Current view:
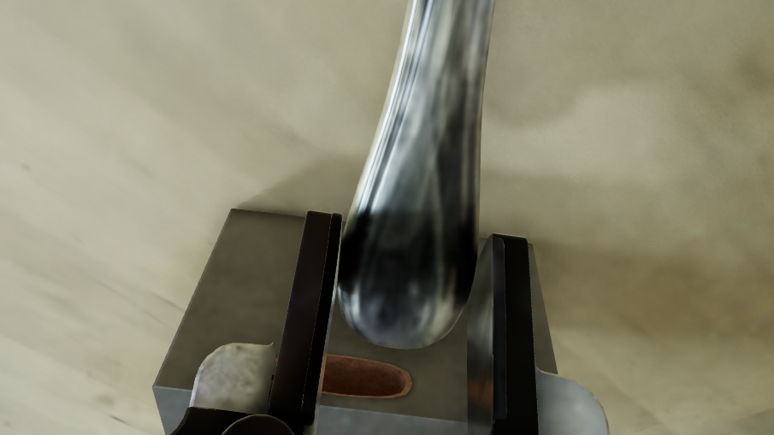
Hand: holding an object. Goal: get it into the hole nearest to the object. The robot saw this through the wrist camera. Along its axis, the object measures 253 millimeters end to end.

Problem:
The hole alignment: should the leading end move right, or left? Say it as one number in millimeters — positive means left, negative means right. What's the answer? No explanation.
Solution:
11.2

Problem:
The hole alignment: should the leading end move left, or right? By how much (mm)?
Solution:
Left, 11.2 mm

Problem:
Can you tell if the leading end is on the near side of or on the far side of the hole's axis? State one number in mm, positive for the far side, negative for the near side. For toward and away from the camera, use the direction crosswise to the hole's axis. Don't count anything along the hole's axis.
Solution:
-1.7

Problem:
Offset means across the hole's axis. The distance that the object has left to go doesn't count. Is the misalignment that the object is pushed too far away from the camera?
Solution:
No

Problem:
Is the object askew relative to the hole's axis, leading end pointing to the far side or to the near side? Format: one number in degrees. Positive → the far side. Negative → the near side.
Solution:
-7

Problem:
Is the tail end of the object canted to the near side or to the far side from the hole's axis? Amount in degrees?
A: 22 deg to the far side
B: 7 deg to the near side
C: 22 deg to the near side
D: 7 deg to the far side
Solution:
D

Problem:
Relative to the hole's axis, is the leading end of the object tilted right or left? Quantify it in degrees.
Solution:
Left, 1 deg

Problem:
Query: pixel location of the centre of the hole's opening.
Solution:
(341, 374)

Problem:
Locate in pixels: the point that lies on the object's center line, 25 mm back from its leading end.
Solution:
(408, 256)

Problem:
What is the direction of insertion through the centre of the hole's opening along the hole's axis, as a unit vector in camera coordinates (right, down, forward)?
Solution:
[-0.09, 0.77, 0.63]

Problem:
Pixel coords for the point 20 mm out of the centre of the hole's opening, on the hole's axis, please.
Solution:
(345, 322)

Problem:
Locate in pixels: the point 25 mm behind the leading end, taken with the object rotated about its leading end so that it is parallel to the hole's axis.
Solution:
(405, 266)

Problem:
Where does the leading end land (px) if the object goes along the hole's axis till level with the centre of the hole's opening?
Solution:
(385, 386)
